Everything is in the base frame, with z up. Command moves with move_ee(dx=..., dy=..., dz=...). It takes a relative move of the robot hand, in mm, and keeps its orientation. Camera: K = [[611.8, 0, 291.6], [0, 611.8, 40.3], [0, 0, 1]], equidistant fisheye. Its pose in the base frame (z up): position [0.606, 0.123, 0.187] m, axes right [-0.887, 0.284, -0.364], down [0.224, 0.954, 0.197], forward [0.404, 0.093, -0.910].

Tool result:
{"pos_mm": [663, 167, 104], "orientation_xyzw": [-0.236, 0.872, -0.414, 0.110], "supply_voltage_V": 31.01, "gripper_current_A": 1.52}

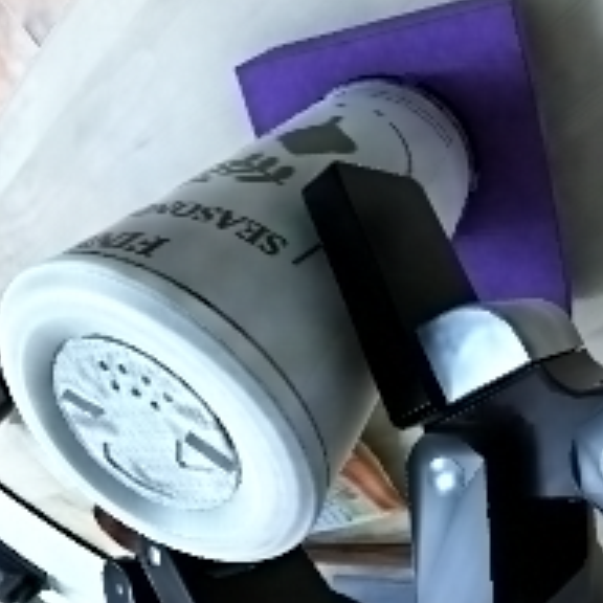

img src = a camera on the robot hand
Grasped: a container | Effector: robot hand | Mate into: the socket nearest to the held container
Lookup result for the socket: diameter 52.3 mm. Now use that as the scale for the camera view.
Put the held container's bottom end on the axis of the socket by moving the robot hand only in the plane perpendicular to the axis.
move_ee(dx=0, dy=1, dz=0)
